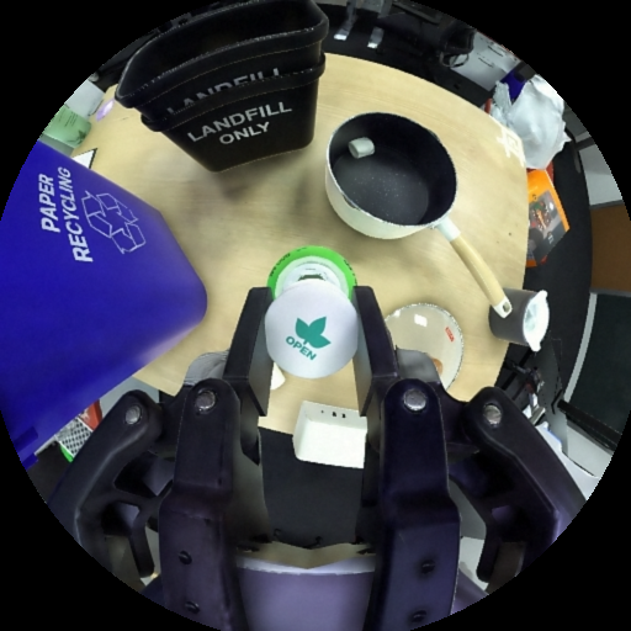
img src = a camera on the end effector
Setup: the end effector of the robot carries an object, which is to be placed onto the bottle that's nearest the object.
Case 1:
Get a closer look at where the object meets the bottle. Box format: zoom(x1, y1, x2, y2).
zoom(250, 180, 410, 340)
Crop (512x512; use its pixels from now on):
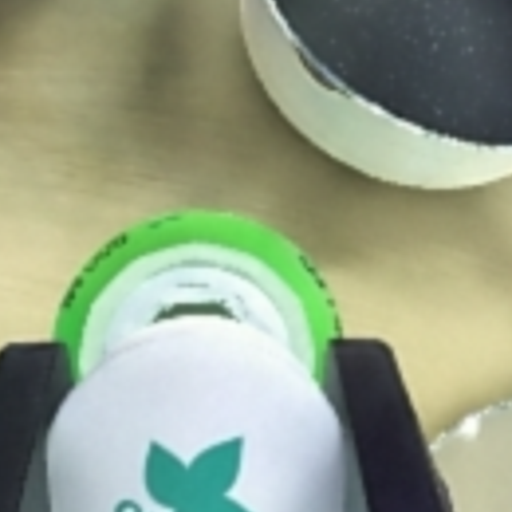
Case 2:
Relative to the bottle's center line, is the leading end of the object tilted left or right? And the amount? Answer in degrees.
1° right
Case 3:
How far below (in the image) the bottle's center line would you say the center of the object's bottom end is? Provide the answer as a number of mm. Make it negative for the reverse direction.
+7.7
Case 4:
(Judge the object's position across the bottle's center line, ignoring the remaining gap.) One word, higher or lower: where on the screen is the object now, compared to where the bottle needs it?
lower
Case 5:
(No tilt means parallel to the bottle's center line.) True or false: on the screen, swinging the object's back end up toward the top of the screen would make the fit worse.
False
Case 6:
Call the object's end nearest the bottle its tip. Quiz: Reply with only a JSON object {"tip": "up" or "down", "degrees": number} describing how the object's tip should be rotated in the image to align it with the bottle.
{"tip": "down", "degrees": 4}
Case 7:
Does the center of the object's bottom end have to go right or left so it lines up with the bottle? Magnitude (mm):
0.8 mm left
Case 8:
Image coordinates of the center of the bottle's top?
(195, 368)
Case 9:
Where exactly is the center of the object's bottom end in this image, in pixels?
(199, 441)
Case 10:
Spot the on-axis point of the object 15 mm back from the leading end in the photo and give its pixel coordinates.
(196, 476)
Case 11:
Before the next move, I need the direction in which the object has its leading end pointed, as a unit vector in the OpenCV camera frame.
[0.01, -0.21, 0.98]
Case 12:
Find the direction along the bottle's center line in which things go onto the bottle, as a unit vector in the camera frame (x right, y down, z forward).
[0.00, -0.14, 0.99]
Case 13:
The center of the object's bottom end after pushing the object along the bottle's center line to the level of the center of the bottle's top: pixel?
(200, 422)
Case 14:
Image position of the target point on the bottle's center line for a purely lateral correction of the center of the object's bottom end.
(192, 377)
